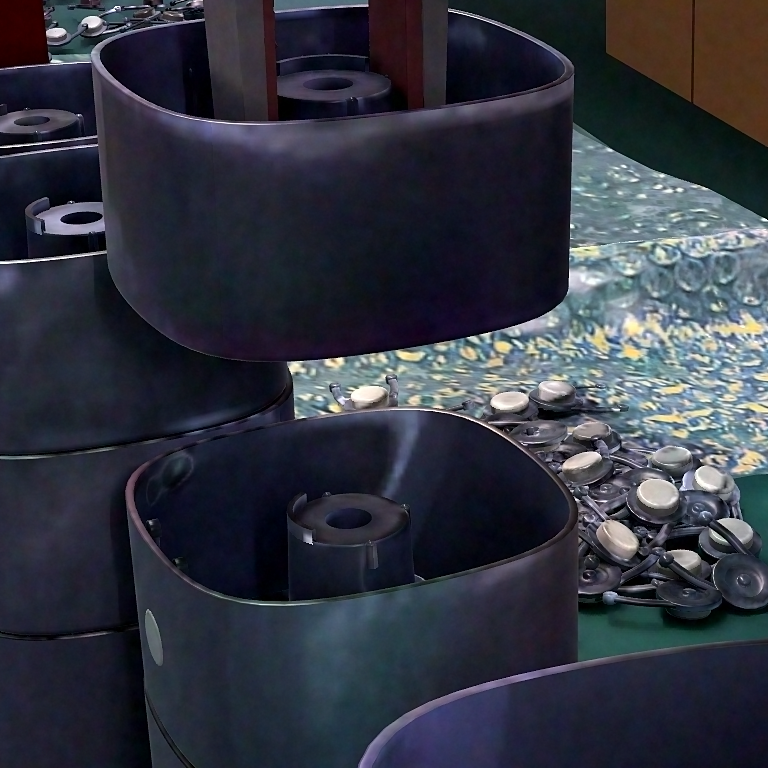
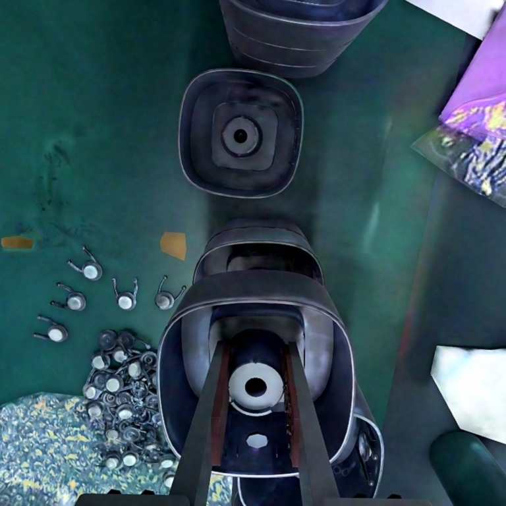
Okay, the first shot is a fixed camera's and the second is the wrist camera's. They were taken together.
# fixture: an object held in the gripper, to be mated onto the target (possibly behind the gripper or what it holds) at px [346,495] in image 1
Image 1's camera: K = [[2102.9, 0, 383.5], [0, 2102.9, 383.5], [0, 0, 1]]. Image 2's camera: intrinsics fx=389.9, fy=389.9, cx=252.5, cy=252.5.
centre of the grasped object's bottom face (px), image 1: (333, 278)
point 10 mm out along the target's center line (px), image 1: (344, 449)
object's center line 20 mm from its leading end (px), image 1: (330, 176)
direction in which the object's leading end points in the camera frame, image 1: [0.02, 0.92, 0.38]
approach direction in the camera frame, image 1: [0.04, 0.92, 0.38]
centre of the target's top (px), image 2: (258, 304)
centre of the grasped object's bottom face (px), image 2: (257, 345)
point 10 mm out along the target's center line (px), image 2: (258, 311)
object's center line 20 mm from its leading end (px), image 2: (256, 365)
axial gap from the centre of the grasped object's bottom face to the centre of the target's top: 44 mm
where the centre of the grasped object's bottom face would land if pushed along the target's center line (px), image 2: (256, 311)
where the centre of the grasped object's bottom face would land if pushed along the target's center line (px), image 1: (344, 485)

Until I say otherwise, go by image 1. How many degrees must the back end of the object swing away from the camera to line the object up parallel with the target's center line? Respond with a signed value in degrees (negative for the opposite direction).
0

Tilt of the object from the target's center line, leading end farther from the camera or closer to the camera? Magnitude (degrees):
0°

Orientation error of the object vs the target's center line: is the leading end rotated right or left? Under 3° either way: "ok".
ok

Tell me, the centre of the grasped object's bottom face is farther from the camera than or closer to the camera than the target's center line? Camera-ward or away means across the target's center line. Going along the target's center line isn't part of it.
farther

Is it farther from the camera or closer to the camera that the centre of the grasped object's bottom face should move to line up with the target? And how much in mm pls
5 mm closer
